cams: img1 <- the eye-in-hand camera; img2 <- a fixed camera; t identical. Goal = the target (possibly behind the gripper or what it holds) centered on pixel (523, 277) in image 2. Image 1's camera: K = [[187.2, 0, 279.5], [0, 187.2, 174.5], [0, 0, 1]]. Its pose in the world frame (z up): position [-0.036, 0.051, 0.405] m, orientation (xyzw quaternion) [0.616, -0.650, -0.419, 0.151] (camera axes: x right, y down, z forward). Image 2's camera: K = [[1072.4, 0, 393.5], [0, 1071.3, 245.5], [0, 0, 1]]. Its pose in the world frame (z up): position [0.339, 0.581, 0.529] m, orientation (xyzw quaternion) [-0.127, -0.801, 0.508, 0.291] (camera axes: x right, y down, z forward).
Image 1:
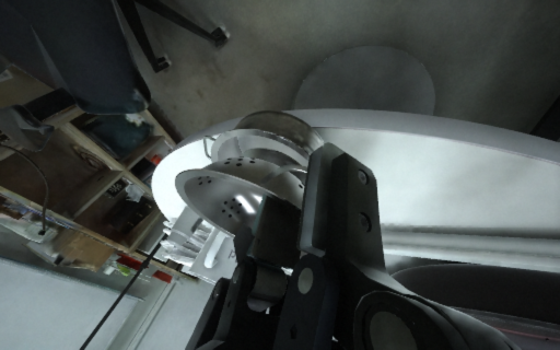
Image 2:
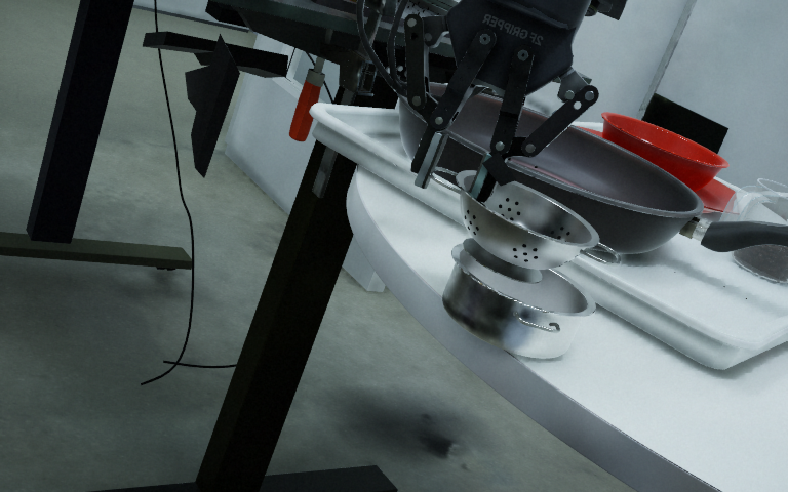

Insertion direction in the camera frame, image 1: [0.32, -0.73, 0.60]

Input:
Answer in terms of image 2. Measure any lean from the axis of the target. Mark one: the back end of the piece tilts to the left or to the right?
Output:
right

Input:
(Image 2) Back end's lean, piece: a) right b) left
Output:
a
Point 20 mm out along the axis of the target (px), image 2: (535, 250)
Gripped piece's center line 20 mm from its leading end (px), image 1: (263, 199)
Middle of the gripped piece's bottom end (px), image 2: (502, 261)
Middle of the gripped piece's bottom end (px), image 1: (274, 176)
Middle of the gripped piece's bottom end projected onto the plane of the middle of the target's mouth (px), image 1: (276, 172)
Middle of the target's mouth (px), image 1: (266, 180)
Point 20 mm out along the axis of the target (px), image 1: (256, 200)

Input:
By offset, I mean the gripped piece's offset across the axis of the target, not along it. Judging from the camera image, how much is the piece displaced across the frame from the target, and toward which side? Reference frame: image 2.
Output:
17.2 mm toward the left

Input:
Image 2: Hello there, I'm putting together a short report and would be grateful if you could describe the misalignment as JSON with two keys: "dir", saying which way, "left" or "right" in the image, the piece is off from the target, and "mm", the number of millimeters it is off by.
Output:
{"dir": "left", "mm": 17.2}
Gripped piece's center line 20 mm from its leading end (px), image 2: (514, 234)
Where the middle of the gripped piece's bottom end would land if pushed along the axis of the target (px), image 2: (499, 267)
